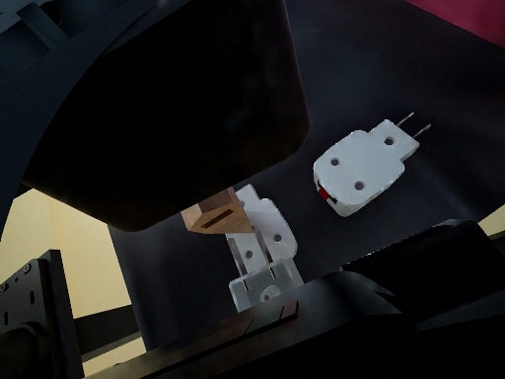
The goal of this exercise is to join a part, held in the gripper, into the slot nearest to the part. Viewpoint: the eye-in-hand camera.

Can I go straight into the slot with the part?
No. Tilt the part's back end 4° right and 4° toward the camera, pivoting on its leading end. Roll it 7° clockwise, as seen from its back end. Move the part 7.1 mm left and 4.9 mm toward the camera. Then guide it straight in.

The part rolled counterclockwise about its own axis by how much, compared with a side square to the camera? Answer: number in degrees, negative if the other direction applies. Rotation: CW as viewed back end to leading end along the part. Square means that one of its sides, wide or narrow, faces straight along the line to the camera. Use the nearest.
23

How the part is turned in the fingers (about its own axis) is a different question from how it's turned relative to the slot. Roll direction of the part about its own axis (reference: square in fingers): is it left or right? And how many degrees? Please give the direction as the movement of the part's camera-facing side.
9° left

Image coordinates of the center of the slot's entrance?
(217, 219)

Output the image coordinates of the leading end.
(242, 232)

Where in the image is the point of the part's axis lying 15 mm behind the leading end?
(255, 266)

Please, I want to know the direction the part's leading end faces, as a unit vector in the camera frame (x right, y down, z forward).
[-0.39, -0.86, 0.34]

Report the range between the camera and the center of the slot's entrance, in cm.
9.1 cm

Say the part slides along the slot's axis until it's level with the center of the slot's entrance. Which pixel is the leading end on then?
(233, 215)

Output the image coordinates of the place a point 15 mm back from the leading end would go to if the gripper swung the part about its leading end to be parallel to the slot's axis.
(258, 264)
